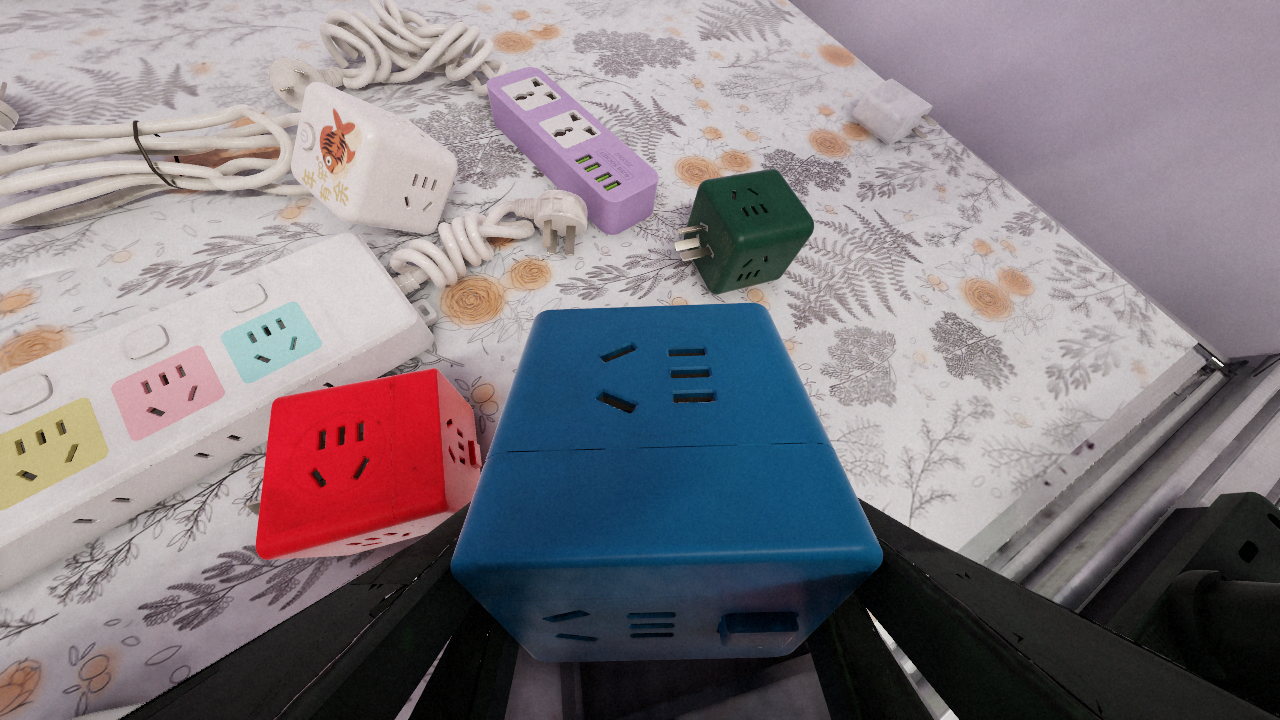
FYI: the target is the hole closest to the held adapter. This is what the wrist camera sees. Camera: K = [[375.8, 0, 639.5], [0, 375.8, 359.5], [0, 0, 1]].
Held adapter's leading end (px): (656, 533)
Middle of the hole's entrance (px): (674, 555)
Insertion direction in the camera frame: [0.03, 0.84, 0.54]
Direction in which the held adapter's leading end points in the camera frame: [0.03, 0.75, 0.66]
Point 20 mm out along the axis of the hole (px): (675, 514)
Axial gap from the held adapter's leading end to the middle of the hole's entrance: 9.5 mm
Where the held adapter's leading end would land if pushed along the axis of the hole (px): (657, 552)

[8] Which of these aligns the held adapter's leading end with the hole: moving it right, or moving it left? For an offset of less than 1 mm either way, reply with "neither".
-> Right

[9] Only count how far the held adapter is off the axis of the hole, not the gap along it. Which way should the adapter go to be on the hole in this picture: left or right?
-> right

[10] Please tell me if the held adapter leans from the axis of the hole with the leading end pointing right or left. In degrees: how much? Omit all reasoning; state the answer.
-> 1 degree left

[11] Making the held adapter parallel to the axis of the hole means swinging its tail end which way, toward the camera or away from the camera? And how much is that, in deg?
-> 9 degrees away

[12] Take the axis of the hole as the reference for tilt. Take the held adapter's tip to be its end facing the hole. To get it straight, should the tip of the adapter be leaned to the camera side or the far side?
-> Lean it 9° to the camera side.

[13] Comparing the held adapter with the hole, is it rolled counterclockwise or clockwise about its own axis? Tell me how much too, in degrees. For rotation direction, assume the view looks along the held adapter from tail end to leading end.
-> 13 degrees clockwise

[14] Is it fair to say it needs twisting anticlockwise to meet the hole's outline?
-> Yes
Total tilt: 9 degrees
